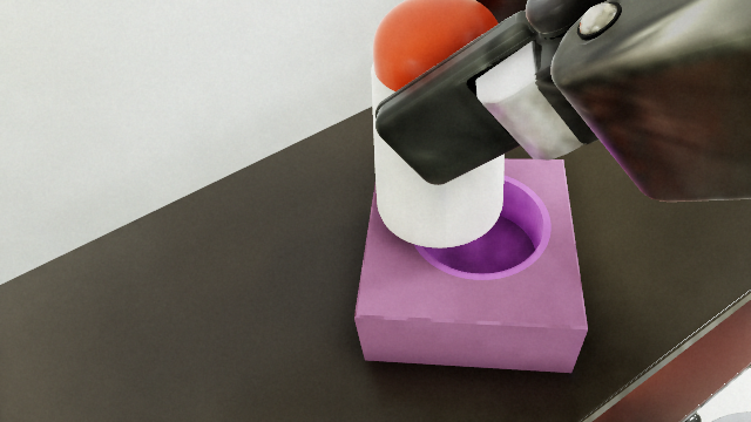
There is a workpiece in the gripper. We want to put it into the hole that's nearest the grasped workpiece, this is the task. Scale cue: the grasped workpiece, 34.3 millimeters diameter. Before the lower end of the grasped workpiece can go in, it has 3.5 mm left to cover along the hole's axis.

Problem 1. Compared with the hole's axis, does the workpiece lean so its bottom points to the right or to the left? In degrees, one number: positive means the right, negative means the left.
0

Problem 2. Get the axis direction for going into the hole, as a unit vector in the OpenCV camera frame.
[0.10, 0.65, 0.75]

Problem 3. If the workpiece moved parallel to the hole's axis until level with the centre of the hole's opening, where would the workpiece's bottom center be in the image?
[439, 212]

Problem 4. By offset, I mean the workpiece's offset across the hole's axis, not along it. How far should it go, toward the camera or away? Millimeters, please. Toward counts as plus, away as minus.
+3 mm

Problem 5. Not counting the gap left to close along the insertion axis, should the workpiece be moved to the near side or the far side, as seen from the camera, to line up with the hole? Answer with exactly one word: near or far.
near

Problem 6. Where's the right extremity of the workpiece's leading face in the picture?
[501, 205]

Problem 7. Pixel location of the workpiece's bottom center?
[439, 204]

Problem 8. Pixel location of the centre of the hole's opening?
[478, 221]

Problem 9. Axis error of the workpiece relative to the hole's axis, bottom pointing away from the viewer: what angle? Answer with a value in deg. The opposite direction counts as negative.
-3

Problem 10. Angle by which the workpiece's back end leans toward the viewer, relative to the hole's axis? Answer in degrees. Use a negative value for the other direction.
-3

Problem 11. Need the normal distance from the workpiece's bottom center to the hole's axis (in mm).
11 mm

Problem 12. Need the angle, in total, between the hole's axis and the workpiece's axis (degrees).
3 degrees
